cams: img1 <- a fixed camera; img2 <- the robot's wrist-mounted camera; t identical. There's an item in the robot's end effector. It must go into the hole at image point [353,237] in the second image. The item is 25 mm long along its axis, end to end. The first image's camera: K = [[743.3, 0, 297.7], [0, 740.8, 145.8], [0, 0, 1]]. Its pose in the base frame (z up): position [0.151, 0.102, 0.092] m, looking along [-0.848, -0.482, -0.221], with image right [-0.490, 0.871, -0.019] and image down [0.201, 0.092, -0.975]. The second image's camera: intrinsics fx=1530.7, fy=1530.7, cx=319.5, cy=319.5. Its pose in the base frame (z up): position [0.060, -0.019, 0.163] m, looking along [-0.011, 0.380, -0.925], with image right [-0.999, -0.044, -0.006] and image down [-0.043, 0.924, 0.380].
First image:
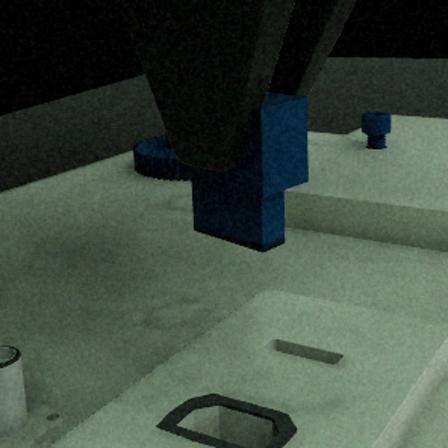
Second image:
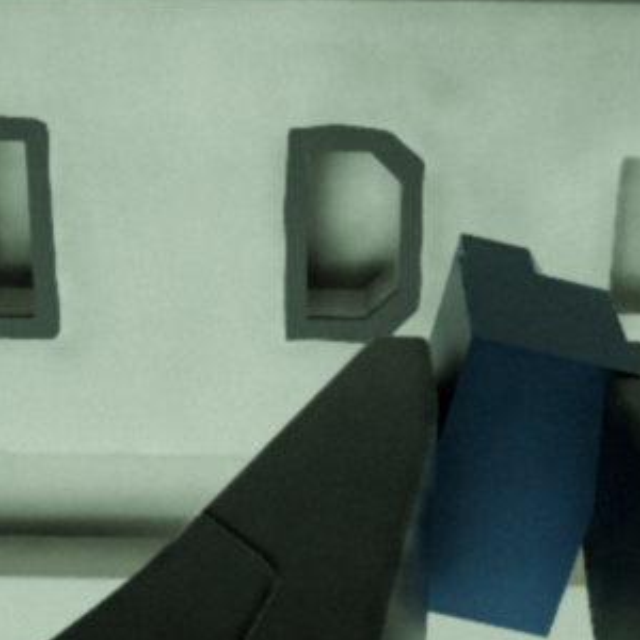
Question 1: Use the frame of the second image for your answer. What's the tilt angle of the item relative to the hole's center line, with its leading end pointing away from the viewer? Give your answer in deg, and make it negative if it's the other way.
0
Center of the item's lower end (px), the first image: (244, 234)
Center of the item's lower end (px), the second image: (483, 341)
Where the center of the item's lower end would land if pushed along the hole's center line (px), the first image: (250, 392)
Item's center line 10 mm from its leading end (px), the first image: (242, 181)
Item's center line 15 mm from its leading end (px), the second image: (498, 423)
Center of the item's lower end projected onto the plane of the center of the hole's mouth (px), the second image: (455, 219)
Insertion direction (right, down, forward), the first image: [0.02, 0.98, 0.22]
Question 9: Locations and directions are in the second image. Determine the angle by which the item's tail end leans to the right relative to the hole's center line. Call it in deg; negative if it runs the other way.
-1
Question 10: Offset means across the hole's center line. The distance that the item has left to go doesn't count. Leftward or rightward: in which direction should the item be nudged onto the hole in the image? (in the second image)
Leftward
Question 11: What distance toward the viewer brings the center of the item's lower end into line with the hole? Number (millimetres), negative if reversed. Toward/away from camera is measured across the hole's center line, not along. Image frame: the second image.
-0.5
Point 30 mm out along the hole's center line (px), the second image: (358, 355)
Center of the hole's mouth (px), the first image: (230, 423)
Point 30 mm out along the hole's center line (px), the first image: (223, 264)
